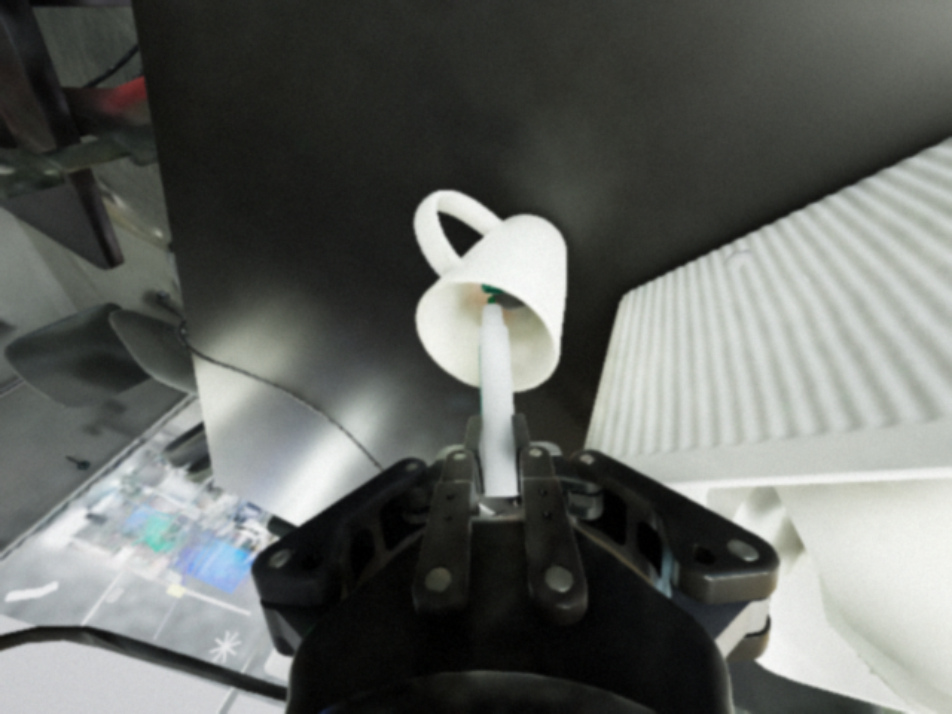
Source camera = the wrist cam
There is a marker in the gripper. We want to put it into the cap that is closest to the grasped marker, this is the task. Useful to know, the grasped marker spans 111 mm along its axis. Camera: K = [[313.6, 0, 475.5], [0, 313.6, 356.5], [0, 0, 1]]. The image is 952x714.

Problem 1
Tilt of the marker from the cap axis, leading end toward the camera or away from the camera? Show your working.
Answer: If it were straight, the marker would be seen about 77° from end-on
It's seen about 62° from end-on
Its rear end leans 77 - 62 = 15° toward the camera, so its leading end points away from the camera
Answer: away
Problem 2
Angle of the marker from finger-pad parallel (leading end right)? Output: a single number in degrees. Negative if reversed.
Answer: 1
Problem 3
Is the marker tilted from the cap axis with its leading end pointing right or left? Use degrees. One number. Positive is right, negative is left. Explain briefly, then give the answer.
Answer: Leading end at [491, 297]
50 mm back along its center line: [495, 376]
If it were straight, that would be at [488, 379]
The difference has a component of 6.7 px right
At about 1.72 px/mm, that's 6.7 / 1.72 = 3.9 mm
Its rear end leans asin(3.9 / 50) = 4° that way, so its leading end points left
Answer: -4
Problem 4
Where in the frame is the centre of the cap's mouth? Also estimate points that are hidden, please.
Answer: [494, 290]
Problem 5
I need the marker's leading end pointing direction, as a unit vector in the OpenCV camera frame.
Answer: [-0.03, -0.95, 0.31]
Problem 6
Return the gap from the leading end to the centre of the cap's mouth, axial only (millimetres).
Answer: 5.0 mm
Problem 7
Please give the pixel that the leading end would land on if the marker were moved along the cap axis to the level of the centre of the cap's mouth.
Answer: [491, 289]
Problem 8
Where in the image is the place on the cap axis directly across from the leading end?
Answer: [494, 298]
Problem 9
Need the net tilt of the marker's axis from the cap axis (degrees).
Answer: 16 degrees
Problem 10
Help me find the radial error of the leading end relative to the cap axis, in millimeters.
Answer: 4.7 mm
